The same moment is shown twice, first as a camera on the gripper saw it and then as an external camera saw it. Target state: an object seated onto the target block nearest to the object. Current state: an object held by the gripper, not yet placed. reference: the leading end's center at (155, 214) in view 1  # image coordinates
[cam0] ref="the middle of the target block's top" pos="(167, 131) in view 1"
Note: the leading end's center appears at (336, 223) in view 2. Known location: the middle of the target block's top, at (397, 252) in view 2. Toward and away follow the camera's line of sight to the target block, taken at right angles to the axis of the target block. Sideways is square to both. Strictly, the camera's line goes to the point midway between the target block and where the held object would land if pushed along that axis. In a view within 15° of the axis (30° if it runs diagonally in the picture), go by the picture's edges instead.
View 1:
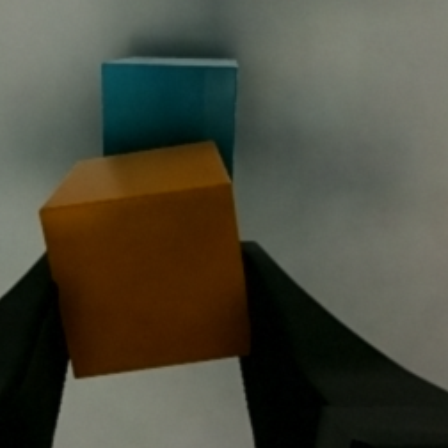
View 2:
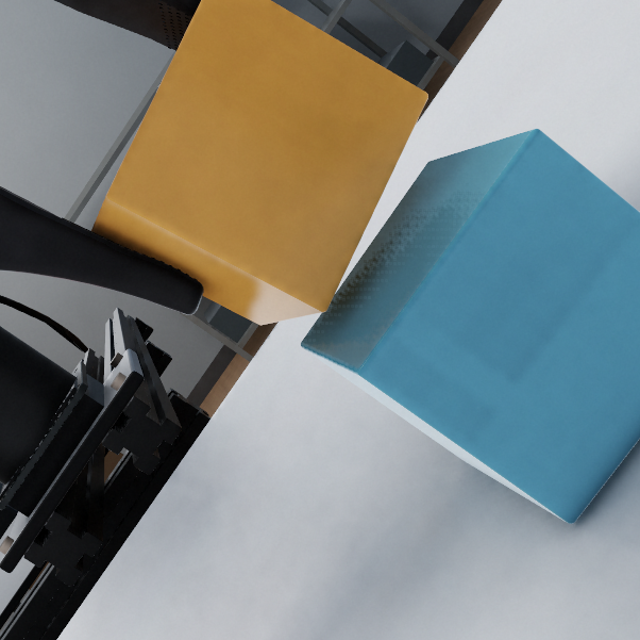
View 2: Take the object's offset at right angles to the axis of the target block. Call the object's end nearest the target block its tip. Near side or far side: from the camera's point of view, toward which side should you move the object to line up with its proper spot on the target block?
Near side
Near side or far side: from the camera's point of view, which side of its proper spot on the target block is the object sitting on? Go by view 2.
Far side
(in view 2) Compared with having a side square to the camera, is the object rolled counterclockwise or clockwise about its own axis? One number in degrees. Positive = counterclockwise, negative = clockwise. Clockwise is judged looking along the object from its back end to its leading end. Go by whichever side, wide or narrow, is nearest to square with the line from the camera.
17.8
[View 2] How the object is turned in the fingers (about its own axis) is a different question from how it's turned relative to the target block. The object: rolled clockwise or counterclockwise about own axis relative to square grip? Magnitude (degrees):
Counterclockwise, 9.9°
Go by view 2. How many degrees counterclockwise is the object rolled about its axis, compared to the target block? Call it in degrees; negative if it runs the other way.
9.4
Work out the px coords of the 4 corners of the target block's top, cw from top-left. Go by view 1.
(100, 62), (238, 65), (232, 199), (101, 191)
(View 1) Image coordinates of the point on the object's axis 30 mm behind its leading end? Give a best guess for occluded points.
(151, 262)
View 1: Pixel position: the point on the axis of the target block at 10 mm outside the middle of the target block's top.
(161, 139)
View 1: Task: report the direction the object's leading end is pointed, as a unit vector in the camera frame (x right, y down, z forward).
[-0.01, -0.17, 0.98]
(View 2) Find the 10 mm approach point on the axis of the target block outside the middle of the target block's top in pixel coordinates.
(347, 215)
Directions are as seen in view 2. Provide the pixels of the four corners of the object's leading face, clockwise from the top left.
(344, 154), (433, 92), (326, 313), (261, 326)
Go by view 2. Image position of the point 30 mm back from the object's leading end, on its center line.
(193, 145)
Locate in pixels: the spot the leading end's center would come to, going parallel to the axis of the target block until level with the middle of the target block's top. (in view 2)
(362, 242)
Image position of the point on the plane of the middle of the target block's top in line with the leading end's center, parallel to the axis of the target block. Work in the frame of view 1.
(159, 206)
